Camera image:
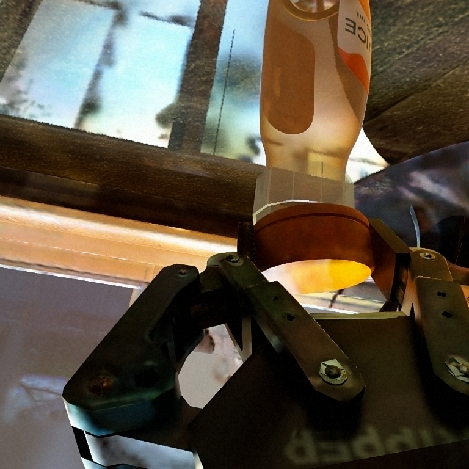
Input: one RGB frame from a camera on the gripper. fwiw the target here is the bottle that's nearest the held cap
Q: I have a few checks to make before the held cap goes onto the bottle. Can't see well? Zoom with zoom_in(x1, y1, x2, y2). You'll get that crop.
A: zoom_in(220, 160, 410, 350)
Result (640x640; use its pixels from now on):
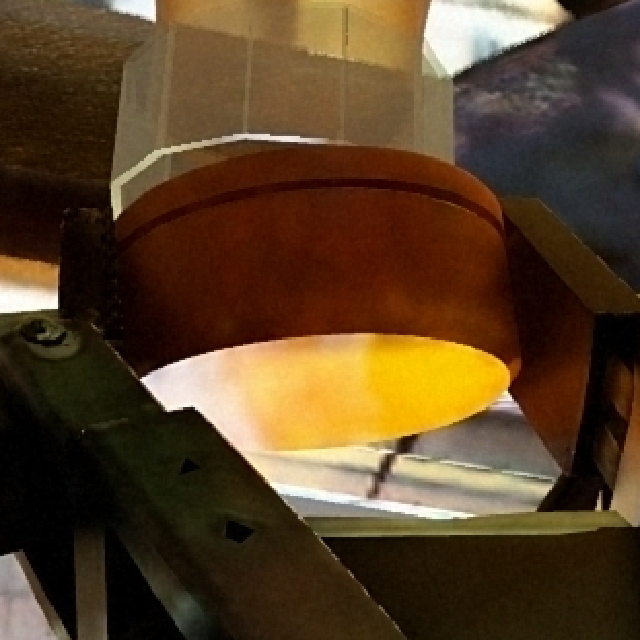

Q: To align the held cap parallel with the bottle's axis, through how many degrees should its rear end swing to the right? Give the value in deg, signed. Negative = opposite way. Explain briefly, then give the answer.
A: Leading end at [295, 238]
20 mm back along its center line: [309, 374]
If it were straight, that would be at [289, 375]
The difference has a component of 20.0 px to the right
At about 7.71 px/mm, that's 20.0 / 7.71 = 2.6 mm
Its rear end leans asin(2.6 / 20) = 7° that way, so its leading end points to the left
Answer: -7

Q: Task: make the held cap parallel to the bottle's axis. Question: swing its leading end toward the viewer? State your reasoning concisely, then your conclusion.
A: If it were straight, the held cap would be seen about 66° from end-on
It's seen about 64° from end-on
Its rear end leans 66 - 64 = 2° toward the viewer, so its leading end points away from the viewer
Answer: yes

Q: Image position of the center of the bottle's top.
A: [275, 215]

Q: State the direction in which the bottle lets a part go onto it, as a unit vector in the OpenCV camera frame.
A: [0.12, -0.92, 0.38]

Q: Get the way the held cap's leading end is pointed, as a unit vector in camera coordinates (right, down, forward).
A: [0.00, -0.90, 0.43]

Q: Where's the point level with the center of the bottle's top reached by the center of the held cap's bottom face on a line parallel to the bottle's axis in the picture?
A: [296, 214]

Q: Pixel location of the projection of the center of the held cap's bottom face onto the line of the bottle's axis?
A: [273, 240]
